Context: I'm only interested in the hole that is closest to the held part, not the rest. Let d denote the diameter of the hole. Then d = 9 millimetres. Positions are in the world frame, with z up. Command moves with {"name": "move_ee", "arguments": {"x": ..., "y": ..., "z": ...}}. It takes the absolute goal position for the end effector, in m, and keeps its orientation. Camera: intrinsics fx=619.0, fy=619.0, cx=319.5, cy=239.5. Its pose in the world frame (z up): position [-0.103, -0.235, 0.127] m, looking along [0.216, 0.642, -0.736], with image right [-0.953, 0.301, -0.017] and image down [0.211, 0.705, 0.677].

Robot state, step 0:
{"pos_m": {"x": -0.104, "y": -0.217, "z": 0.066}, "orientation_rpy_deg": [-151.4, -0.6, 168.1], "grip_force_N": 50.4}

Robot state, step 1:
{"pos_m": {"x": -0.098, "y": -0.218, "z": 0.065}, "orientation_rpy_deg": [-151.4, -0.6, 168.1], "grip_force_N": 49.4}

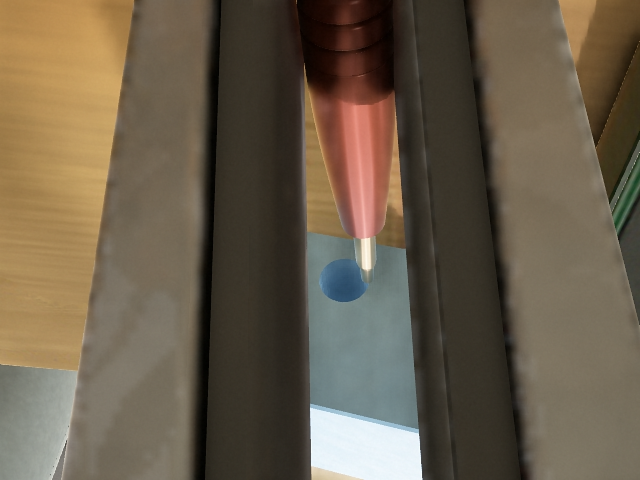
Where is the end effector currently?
{"x": -0.098, "y": -0.218, "z": 0.065}

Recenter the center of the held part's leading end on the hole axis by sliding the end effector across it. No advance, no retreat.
{"name": "move_ee", "arguments": {"x": -0.094, "y": -0.219, "z": 0.063}}

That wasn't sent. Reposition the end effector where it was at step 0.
{"name": "move_ee", "arguments": {"x": -0.104, "y": -0.217, "z": 0.066}}
